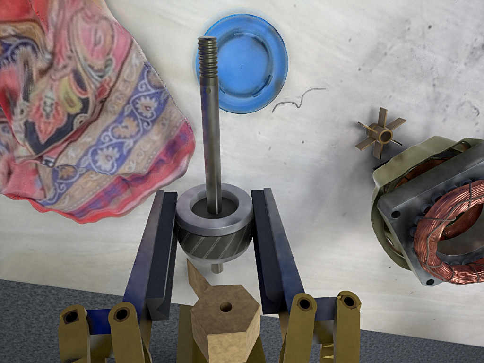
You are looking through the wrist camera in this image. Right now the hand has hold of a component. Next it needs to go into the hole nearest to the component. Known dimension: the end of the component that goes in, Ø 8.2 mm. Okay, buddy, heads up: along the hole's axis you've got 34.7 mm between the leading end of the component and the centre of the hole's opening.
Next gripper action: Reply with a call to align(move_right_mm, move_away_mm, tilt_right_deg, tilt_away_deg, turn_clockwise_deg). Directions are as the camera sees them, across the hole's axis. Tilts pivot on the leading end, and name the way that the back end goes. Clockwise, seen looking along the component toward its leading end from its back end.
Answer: align(5.1, 0.3, 0, 7, 0)
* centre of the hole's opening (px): (225, 307)
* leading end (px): (217, 269)
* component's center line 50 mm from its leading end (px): (214, 209)
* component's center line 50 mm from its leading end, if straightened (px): (214, 202)
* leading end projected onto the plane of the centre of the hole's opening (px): (218, 307)
